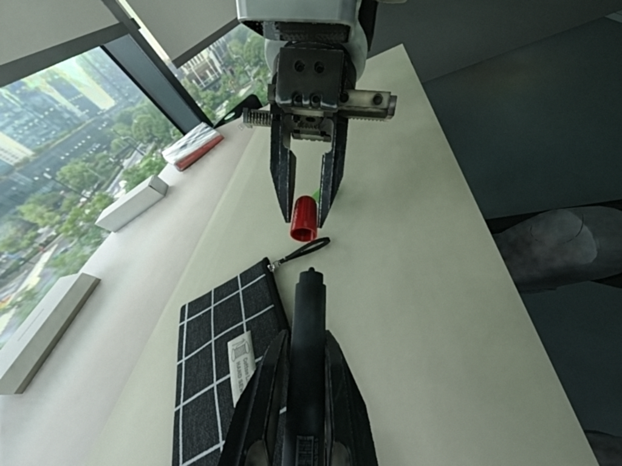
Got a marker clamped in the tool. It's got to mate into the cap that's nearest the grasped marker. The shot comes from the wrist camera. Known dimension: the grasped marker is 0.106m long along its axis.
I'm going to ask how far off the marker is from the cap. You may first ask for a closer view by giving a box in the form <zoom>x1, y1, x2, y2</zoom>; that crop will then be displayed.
<zoom>210, 220, 390, 400</zoom>
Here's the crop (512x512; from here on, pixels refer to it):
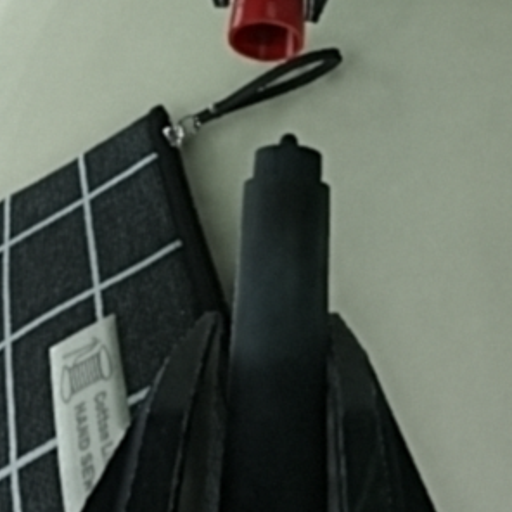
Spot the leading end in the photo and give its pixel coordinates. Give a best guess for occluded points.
[289, 133]
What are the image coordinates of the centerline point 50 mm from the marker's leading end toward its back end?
[278, 393]
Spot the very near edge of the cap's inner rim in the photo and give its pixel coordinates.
[266, 22]
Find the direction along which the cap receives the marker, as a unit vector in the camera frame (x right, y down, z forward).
[0.05, -0.82, 0.57]
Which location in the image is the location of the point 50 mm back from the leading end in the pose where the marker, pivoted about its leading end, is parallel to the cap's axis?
[276, 392]
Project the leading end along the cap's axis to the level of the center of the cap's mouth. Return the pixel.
[293, 44]
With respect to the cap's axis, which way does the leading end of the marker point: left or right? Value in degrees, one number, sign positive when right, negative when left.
-1
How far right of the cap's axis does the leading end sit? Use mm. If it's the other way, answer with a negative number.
6.9
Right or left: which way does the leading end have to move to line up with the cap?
left
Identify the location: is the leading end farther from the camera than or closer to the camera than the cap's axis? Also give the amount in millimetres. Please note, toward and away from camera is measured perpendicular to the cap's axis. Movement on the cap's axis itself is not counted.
farther, 0.1 mm
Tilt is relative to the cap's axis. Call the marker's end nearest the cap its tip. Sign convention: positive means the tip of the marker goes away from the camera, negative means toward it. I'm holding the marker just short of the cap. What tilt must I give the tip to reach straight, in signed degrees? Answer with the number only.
5
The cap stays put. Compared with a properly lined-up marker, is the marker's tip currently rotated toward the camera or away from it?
The tip is rotated 5° toward the camera.
